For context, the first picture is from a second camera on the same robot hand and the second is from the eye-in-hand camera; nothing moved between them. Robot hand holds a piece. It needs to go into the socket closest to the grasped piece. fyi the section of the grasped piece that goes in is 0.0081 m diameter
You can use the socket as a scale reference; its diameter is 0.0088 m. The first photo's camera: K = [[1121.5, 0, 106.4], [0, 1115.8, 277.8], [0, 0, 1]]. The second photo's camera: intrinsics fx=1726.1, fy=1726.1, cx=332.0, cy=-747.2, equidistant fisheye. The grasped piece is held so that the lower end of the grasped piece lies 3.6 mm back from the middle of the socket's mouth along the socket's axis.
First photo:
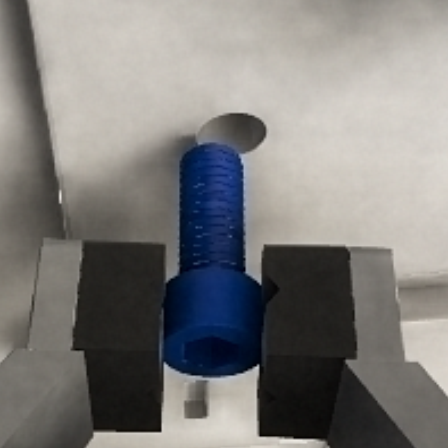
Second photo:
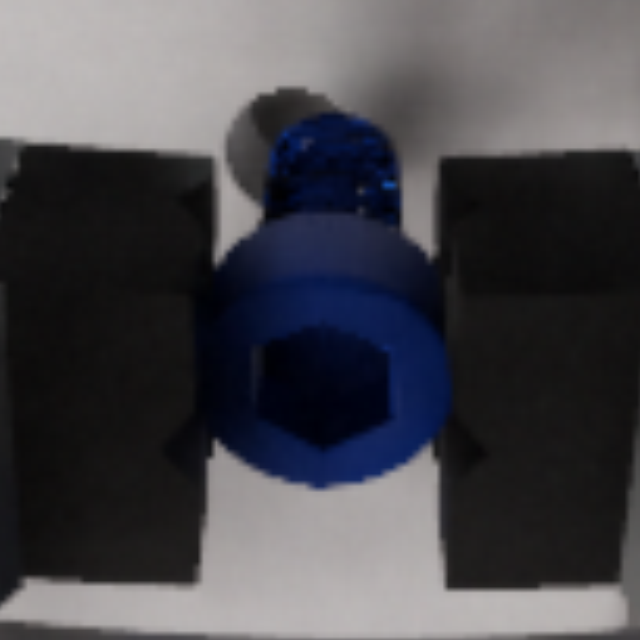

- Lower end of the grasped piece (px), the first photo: (211, 163)
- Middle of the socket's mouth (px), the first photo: (231, 136)
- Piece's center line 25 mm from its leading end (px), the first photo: (212, 329)
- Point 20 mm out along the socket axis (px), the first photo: (250, 264)
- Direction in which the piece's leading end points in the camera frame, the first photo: [0.05, -0.84, 0.54]
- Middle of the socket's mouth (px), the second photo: (294, 154)
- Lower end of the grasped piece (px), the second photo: (333, 166)
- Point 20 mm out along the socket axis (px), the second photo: (241, 280)
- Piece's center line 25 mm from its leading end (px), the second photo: (324, 355)
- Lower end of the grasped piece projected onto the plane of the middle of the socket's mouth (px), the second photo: (340, 147)
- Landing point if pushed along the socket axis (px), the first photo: (208, 141)
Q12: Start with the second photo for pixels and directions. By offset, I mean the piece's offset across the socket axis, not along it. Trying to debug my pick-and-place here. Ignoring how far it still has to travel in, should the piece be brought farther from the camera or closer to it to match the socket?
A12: Farther
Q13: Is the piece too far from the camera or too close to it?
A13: Too close to the camera, by 2 mm.
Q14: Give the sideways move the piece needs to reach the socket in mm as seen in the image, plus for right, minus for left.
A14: -3 mm
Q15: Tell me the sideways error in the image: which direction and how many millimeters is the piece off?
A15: Right, 3 mm
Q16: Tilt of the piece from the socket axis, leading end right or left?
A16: Left
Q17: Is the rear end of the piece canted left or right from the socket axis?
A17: Right
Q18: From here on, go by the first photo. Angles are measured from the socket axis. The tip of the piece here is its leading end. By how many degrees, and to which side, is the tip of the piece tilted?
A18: 6° to the right
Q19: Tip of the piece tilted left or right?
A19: Right
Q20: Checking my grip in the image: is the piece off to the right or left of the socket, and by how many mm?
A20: Left, 3 mm
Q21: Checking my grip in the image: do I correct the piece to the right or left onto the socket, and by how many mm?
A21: Right, 3 mm
